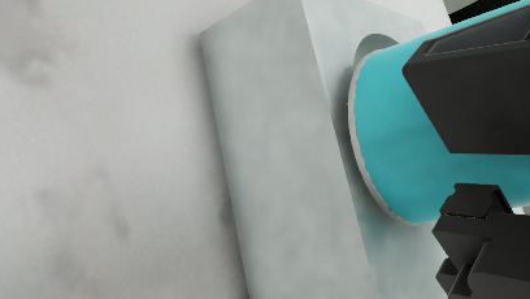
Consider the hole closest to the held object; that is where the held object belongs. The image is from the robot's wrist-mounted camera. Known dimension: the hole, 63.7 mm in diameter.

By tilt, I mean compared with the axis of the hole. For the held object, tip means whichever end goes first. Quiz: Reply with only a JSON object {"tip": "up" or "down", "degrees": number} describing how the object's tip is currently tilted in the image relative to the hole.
{"tip": "up", "degrees": 6}

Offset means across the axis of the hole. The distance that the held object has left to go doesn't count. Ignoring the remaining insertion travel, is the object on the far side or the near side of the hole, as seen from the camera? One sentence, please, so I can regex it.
It is on the near side.

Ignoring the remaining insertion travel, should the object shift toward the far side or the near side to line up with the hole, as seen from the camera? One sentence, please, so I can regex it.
It should shift toward the far side.

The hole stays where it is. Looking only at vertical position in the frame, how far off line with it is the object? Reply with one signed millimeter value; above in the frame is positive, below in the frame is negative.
-9 mm
